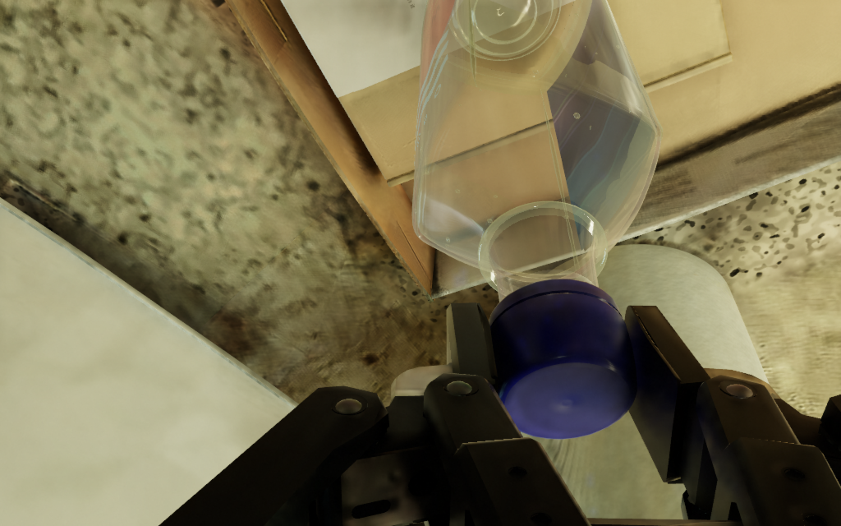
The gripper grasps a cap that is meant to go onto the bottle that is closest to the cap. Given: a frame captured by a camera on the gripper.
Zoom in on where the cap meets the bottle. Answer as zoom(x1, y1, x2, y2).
zoom(470, 250, 680, 460)
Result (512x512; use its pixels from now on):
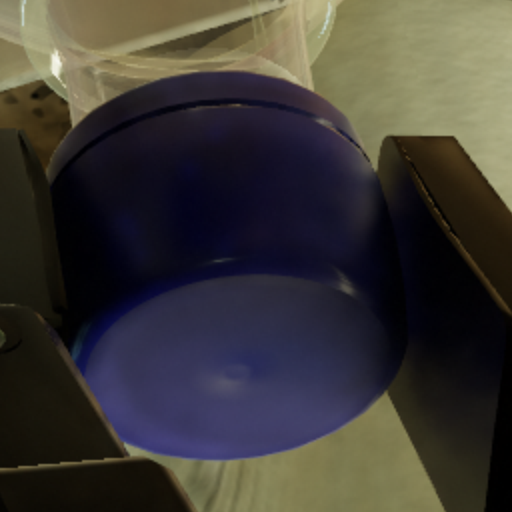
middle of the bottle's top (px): (196, 139)
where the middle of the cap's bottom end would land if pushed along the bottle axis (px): (196, 145)
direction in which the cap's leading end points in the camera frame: [0.00, -0.68, 0.73]

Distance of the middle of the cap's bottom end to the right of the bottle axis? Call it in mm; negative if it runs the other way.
-0.1
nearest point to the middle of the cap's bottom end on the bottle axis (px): (201, 175)

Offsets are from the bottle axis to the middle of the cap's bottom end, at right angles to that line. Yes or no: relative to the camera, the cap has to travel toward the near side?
Yes

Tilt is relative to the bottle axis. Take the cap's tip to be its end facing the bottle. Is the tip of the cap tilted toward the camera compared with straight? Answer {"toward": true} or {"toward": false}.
{"toward": true}

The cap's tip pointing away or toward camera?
toward
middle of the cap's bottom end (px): (201, 180)

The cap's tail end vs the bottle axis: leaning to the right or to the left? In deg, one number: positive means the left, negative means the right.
-1
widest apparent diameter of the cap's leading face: 326 px
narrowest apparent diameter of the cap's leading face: 216 px
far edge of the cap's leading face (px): (217, 281)
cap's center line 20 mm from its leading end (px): (233, 355)
